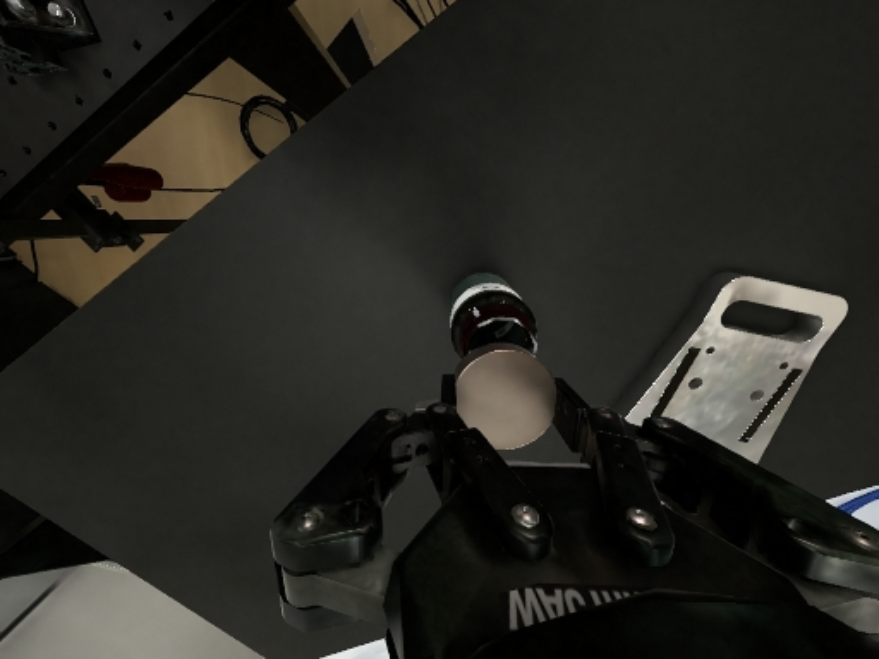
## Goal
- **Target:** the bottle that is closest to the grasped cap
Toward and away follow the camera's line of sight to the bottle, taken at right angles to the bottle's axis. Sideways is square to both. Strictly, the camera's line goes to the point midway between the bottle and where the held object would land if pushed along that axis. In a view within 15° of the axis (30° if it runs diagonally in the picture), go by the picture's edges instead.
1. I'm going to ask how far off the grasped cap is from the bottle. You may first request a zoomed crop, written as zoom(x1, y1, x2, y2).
zoom(430, 290, 610, 470)
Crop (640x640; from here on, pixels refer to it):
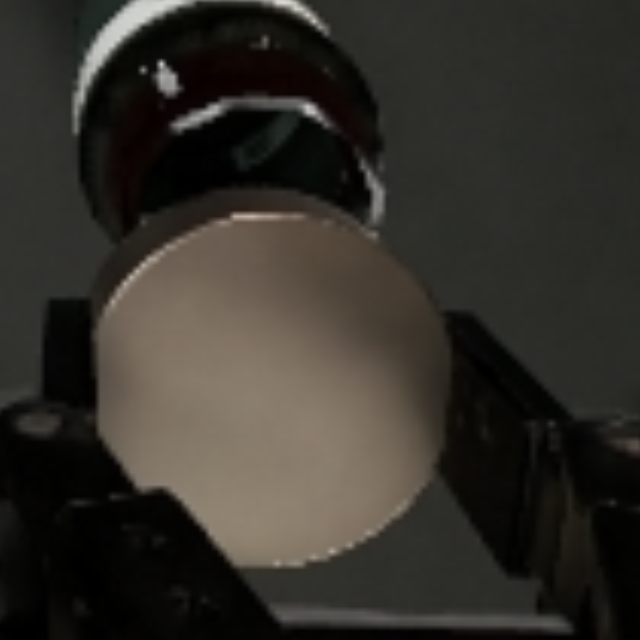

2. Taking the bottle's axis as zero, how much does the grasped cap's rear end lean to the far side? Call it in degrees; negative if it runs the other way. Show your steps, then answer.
Leading end at [245, 350]
10 mm back along its center line: [257, 375]
If it were straight, that would be at [257, 386]
The difference has a component of 10.3 px to the near side
At about 5.54 px/mm, that's 10.3 / 5.54 = 1.9 mm
Its rear end leans asin(1.9 / 10) = 11° that way, so its leading end points to the far side
Answer: -11

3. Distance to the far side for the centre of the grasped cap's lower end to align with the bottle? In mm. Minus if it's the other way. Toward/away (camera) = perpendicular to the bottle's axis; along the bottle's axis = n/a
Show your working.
Leading end at [245, 350], bottle at [253, 216]
Gap along the axis ≈ 30.1 mm
Pushed straight on, it lands at [218, 260]
Its miss has a component of 30.8 px to the far side
Scale that way ≈ 4.76 px/mm
Offset = 30.8 / 4.76 = 6.5 mm
Answer: -6.5

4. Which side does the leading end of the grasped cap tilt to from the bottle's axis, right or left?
Left

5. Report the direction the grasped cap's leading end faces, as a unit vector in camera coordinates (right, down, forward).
[0.02, -0.18, 0.98]

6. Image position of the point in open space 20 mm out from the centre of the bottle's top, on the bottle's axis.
[274, 269]

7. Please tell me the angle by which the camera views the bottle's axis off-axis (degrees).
28
